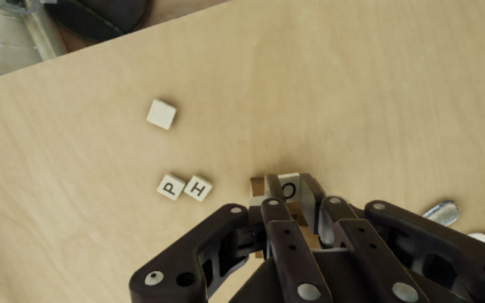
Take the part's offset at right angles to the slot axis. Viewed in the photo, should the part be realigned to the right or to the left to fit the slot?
Left

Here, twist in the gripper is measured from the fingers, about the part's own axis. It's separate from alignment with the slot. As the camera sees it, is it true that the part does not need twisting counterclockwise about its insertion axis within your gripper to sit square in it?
Yes

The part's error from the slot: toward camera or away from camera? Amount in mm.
Away from camera, 5 mm.

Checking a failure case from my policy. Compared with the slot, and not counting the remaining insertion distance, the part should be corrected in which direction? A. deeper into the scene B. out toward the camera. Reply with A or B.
B

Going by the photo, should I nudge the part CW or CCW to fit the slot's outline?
Nudge it 18° CW.
